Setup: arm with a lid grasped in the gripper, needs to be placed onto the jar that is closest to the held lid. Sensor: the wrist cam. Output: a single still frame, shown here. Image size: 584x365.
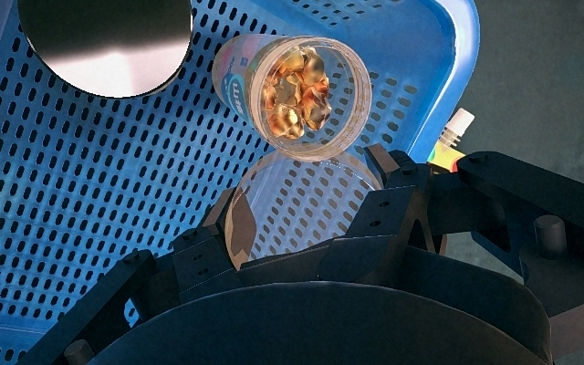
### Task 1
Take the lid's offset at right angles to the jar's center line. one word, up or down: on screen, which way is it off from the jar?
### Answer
down

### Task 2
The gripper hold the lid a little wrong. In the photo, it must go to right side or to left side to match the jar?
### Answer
Right side

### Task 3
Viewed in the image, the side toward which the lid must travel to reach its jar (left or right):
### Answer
Right

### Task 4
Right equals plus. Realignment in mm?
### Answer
23.2 mm

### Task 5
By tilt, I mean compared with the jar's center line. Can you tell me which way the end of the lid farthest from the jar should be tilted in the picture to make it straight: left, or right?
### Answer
Right

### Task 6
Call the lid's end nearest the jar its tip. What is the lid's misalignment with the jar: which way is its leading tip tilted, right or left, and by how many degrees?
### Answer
Right, 22 degrees

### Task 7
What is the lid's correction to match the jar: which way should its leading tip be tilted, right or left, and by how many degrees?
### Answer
Left, 22 degrees
